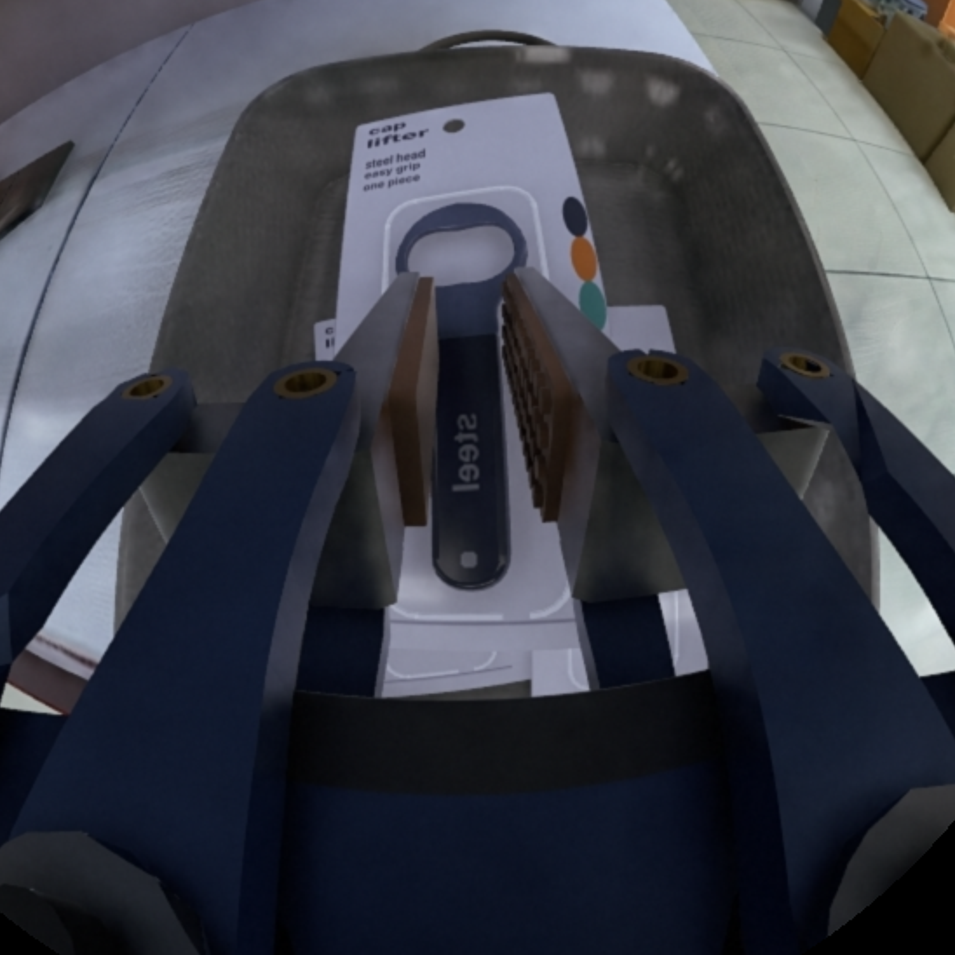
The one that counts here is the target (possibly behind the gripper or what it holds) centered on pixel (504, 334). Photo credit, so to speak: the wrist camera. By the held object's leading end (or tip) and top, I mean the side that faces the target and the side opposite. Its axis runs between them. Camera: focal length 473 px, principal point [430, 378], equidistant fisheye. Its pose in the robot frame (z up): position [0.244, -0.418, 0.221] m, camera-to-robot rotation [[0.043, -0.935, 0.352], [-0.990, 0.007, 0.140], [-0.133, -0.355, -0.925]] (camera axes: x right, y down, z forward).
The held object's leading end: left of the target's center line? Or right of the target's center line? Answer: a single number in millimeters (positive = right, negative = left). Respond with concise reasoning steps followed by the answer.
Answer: Leading end at [465, 310], target at [504, 334]
Gap along the axis ≈ 15.1 mm
Pushed straight in, it lands at [468, 336]
Its miss has a component of 35.2 px left
Scale that way ≈ 3.59 px/mm
Offset = 35.2 / 3.59 = 9.8 mm
So: -9.8

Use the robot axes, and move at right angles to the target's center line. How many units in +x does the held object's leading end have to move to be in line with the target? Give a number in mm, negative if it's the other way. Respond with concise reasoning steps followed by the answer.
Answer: Move right ≈ 9.8 mm, along [0.05, -1.00, 0.00]
Move away from the camera ≈ -0.1 mm, along [1.00, 0.05, 0.00]
x: 9.8 × 0.05 + -0.1 × 1.0 = 0.4 mm
So: 0.4

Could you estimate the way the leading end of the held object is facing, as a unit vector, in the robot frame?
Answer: [0.03, -0.11, -0.99]

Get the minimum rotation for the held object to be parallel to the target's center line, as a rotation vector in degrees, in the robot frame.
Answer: [6, 2, 0]

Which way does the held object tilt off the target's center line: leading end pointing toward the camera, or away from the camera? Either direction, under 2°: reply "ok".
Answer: ok

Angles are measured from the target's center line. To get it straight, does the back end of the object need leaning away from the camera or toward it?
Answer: Away from the camera

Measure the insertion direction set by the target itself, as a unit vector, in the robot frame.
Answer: [0.00, 0.00, -1.00]

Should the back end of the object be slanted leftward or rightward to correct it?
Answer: It should be slanted rightward.
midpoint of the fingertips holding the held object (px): [469, 322]
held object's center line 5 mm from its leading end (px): [461, 300]
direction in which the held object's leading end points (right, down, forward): [0.24, 0.32, 0.92]
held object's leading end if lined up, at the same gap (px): [504, 308]
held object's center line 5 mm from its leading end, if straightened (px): [463, 300]
